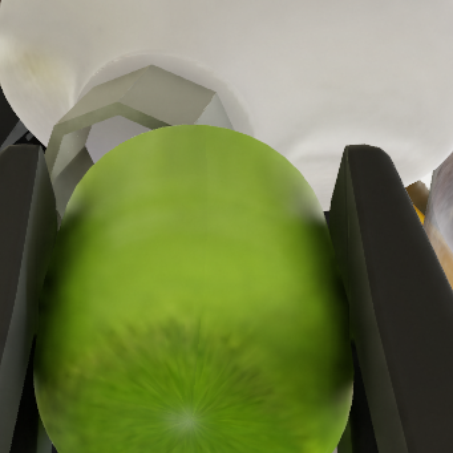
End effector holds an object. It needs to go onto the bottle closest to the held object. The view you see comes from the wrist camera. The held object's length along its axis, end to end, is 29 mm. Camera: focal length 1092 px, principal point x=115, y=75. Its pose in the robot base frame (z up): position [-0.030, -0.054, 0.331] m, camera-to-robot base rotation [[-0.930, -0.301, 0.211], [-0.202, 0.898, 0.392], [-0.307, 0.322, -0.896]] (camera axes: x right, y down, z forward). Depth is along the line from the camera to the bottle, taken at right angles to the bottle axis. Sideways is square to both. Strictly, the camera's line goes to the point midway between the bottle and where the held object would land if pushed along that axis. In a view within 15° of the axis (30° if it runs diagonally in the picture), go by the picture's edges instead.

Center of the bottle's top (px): x=124, y=194
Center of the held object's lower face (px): x=193, y=249
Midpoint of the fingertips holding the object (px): x=191, y=174
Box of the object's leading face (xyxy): [60, 121, 328, 368]
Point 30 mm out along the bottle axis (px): x=17, y=344
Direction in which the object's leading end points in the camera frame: [0.07, -0.27, 0.96]
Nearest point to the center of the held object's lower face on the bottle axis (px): x=96, y=233
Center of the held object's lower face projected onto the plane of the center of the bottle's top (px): x=215, y=207

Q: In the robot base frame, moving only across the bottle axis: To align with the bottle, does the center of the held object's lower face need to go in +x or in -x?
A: +x

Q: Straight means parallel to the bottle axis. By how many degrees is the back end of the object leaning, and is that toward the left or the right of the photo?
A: 10°, toward the right.

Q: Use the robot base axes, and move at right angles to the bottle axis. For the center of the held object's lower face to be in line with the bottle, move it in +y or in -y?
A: +y

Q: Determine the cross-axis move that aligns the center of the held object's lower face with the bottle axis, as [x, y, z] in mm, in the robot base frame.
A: [9.8, 2.1, 0.0]

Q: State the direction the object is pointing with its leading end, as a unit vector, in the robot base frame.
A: [0.22, 0.12, -0.97]

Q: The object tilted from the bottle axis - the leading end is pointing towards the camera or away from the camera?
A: Away

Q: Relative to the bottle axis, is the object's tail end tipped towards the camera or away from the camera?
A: Towards
